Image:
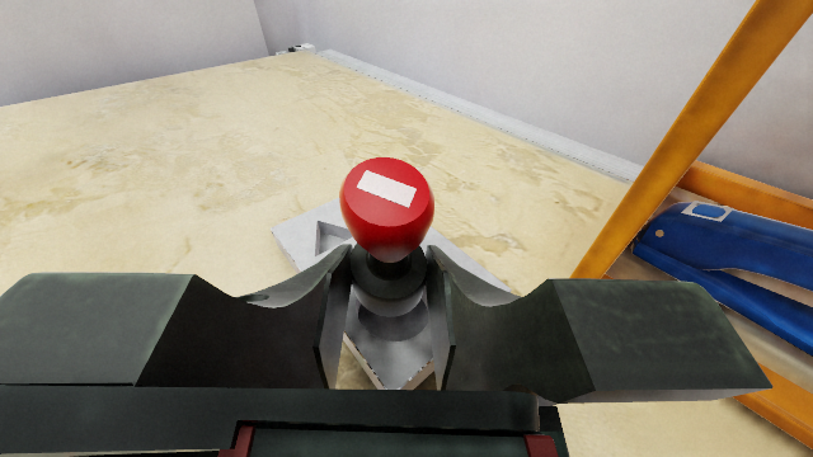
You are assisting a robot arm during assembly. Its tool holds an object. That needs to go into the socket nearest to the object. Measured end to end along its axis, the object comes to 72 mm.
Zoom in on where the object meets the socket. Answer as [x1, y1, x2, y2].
[260, 30, 620, 390]
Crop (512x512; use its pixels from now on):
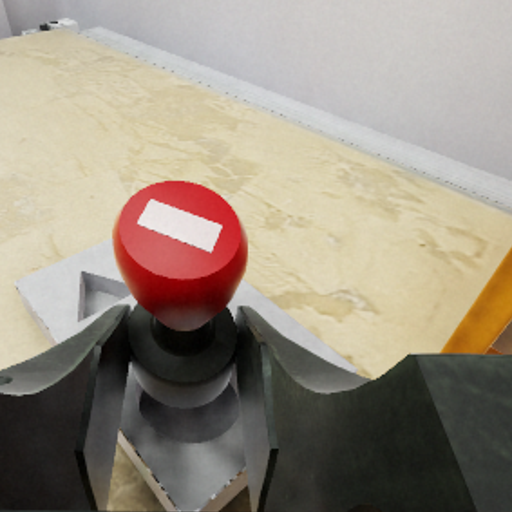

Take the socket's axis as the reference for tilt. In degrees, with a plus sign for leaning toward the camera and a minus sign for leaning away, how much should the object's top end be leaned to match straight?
-11°

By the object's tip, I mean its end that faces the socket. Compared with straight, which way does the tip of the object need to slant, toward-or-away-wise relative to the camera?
Toward the camera
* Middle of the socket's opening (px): [188, 390]
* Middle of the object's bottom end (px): [182, 357]
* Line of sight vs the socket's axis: 31 degrees
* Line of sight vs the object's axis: 24 degrees
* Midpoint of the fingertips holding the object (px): [182, 300]
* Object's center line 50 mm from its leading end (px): [176, 281]
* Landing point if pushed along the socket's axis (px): [182, 368]
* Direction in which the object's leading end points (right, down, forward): [-0.02, 0.57, 0.82]

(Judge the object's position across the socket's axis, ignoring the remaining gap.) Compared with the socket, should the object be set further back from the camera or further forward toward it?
Further forward

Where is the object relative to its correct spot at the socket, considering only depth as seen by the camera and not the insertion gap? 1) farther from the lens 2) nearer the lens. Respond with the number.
1
